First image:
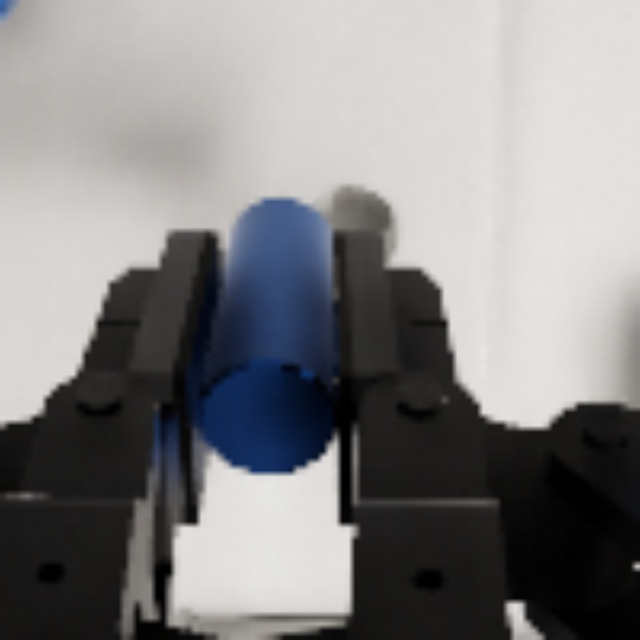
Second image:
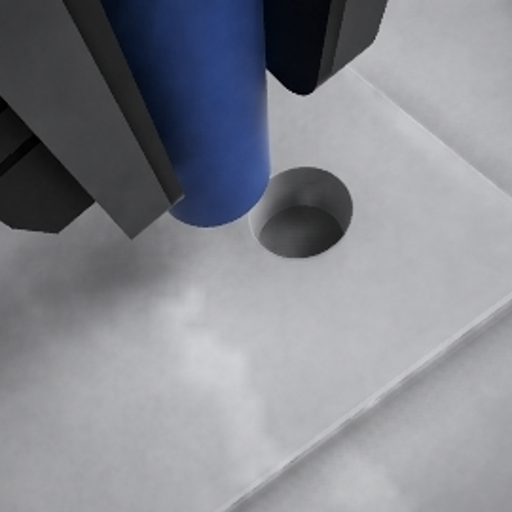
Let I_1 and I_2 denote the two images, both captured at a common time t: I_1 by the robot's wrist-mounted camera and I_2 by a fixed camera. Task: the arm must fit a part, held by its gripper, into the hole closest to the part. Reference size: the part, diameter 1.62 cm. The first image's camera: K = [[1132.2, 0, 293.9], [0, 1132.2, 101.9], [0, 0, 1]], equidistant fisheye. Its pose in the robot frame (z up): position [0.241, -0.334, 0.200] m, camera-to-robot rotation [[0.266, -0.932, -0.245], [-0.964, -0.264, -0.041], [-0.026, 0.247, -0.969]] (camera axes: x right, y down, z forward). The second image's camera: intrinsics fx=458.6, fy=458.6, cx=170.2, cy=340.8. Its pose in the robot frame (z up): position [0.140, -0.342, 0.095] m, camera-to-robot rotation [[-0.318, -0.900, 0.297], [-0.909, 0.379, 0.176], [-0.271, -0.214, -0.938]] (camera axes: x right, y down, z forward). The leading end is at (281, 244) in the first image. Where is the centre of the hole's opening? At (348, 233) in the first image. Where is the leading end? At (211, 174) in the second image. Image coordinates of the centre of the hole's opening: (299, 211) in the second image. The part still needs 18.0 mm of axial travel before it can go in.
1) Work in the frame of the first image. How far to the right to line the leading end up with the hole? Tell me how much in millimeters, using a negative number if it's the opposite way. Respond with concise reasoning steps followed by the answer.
Leading end at (281, 244), hole at (348, 233)
Gap along the axis ≈ 18.0 mm
Pushed straight in, it lands at (285, 205)
Its miss has a component of 64.4 px to the left
Scale that way ≈ 5.92 px/mm
Offset = 64.4 / 5.92 = 10.9 mm
Answer: 10.9
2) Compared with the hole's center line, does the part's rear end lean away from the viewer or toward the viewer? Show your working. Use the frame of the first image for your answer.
If it were straight, the part would be seen about 22° from end-on
It's seen about 25° from end-on
Its rear end leans 25 - 22 = 3° away from the viewer, so its leading end points toward the viewer
Answer: Away
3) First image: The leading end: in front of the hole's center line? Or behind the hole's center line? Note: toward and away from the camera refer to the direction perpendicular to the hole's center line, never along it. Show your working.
The first image: leading end at (281, 244), hole at (348, 233)
The second image: leading end at (211, 174), hole at (299, 211)
Let g be the gap along the axis, d the offset away from the first image's camera, and s the offset to the right in the first image
s ≈ -10.9 mm
In the first image it looks 1.1 mm out along the axis: 0.36 g + 0.93 d + 0.07 s = 1.1
In the second image it looks 6.1 mm out along the axis: 0.46 g - 0.71 d + 0.53 s = 6.1
Solving: g = 18.1 mm, d = -5.0 mm
Answer: In front
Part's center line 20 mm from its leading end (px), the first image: (276, 304)
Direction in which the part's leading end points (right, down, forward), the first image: [0.02, -0.30, 0.95]
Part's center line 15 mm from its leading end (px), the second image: (191, 102)
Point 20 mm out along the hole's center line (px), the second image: (297, 137)
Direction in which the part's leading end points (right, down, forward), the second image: [0.24, 0.17, 0.96]
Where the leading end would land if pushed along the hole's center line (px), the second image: (230, 230)
